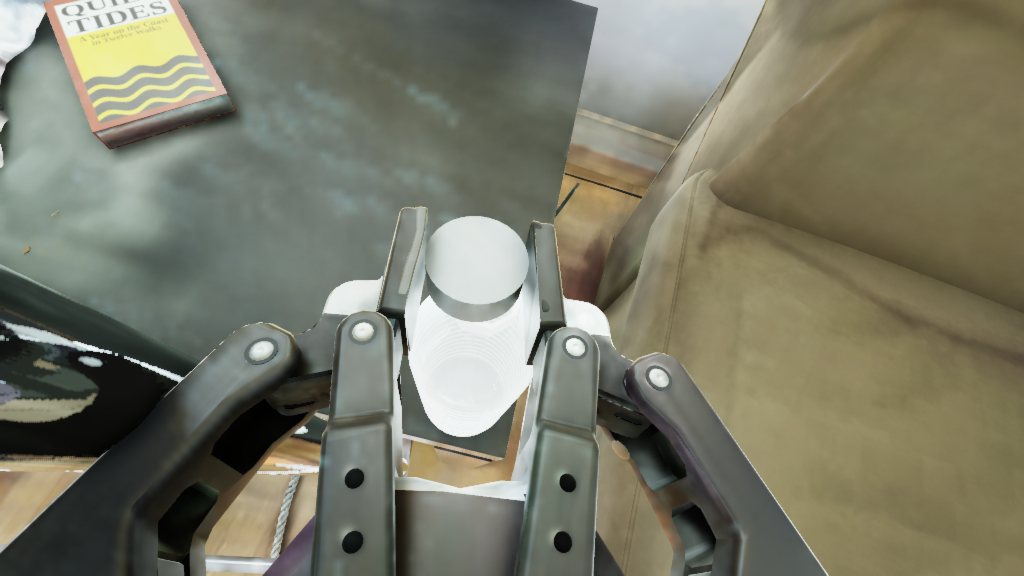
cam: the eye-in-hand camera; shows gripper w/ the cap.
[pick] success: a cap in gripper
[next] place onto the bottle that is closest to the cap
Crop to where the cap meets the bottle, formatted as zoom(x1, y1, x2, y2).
zoom(370, 150, 570, 350)
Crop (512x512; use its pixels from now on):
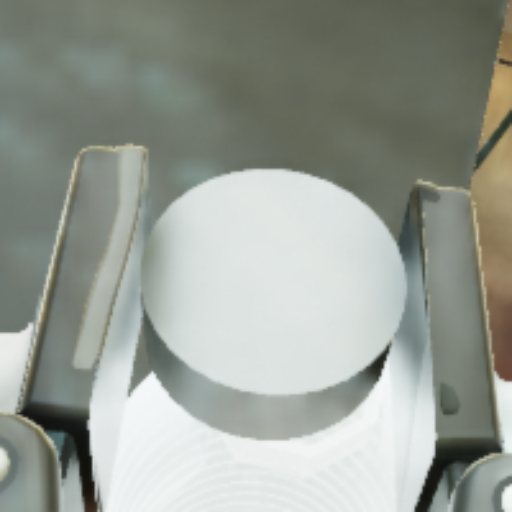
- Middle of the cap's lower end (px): [268, 328]
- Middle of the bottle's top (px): [297, 366]
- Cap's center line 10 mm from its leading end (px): [274, 284]
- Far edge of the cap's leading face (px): [287, 229]
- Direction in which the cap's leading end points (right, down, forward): [-0.14, 0.47, 0.87]
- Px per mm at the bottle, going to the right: 7.8
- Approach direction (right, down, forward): [-0.14, 0.41, 0.90]
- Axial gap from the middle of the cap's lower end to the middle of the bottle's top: 9.4 mm
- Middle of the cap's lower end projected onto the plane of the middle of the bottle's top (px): [264, 359]
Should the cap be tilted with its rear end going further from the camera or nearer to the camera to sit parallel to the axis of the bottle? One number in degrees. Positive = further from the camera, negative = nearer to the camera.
-4
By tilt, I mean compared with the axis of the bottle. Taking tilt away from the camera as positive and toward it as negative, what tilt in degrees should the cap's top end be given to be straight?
-4°
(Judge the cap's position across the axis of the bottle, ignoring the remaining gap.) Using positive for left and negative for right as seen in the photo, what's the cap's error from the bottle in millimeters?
+4.4 mm
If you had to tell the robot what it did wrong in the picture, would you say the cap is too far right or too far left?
I'd say it's too far left.
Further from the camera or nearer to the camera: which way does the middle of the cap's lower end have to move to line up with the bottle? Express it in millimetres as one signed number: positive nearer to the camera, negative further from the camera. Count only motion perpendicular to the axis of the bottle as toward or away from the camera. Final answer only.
0.1
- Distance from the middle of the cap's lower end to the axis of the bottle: 4.4 mm
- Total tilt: 4°
